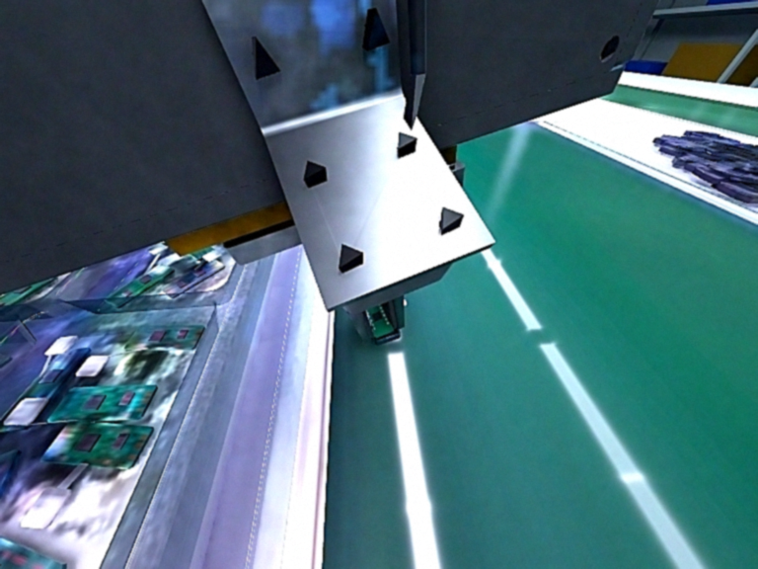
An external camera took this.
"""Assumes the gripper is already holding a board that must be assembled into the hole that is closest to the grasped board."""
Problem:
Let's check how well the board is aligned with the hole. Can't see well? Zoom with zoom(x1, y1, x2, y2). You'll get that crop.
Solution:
zoom(320, 280, 420, 380)
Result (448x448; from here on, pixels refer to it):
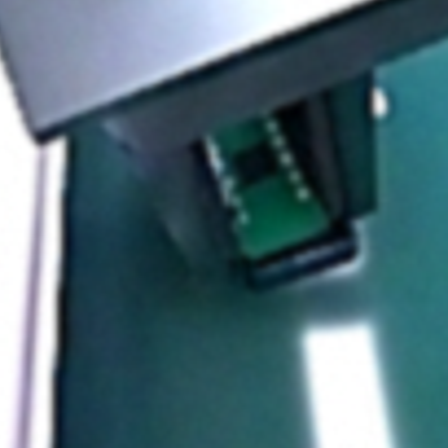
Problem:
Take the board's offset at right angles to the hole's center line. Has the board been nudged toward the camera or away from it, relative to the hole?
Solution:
Toward it
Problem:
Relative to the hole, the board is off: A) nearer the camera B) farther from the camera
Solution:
A
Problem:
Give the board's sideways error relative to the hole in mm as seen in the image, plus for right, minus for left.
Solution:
-2 mm
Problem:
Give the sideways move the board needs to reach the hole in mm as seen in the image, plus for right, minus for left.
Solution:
+2 mm
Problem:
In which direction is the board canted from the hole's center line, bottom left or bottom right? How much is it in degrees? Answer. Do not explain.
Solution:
Right, 9°
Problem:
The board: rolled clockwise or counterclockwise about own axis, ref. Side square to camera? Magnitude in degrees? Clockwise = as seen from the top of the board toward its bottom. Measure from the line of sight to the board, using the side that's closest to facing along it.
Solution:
Counterclockwise, 7°
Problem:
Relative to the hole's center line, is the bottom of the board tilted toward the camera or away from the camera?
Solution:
Away
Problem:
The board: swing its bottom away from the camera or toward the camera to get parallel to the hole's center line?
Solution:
Toward
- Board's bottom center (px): [248, 151]
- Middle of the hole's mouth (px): [260, 160]
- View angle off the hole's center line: 38°
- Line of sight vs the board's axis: 31°
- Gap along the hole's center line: 6 mm
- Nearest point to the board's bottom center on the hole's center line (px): [261, 132]
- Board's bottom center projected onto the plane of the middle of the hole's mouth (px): [247, 179]
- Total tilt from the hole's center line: 12°
